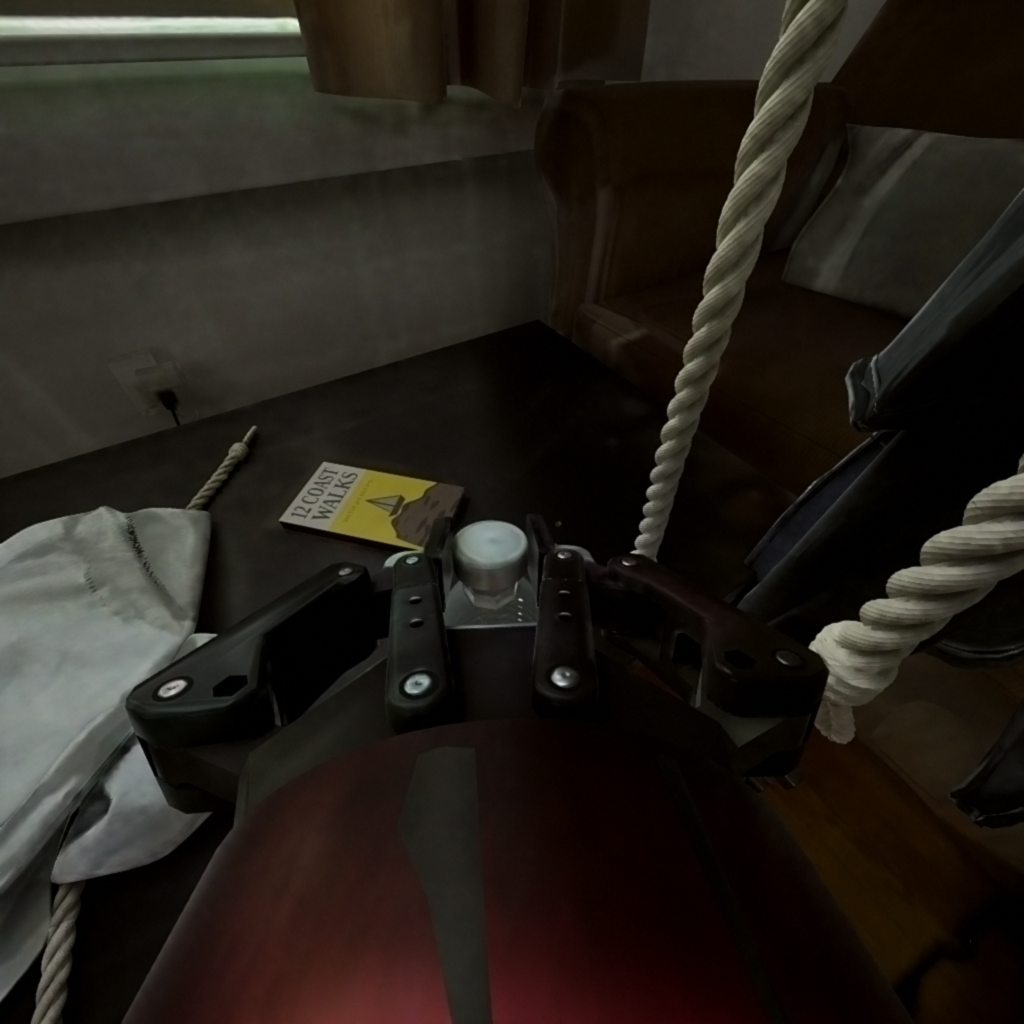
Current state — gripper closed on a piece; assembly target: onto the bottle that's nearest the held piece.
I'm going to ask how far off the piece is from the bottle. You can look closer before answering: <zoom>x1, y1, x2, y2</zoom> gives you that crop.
<zoom>430, 510, 580, 660</zoom>
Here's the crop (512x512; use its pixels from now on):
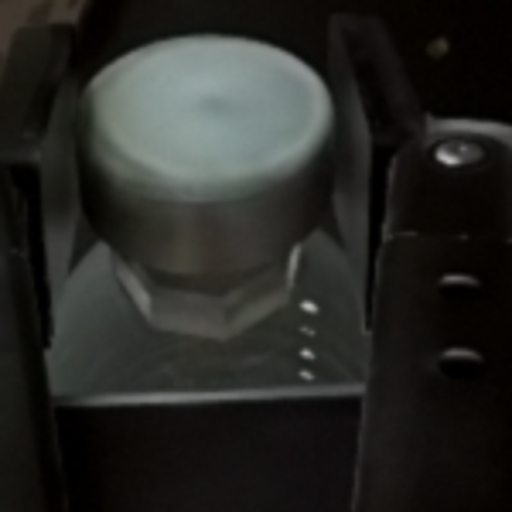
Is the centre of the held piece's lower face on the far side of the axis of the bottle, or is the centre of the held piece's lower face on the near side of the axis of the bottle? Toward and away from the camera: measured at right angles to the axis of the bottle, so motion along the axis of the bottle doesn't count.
near side
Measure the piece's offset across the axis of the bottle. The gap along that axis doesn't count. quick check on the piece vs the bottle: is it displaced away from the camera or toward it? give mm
toward the camera, 3.2 mm
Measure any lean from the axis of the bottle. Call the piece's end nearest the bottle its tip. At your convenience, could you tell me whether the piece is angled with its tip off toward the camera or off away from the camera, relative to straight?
Toward
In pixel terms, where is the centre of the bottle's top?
[206, 222]
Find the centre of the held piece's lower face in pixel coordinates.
[207, 185]
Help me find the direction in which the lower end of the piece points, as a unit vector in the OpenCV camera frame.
[0.01, 0.83, 0.56]
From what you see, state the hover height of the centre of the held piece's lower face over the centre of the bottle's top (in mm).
13.1 mm
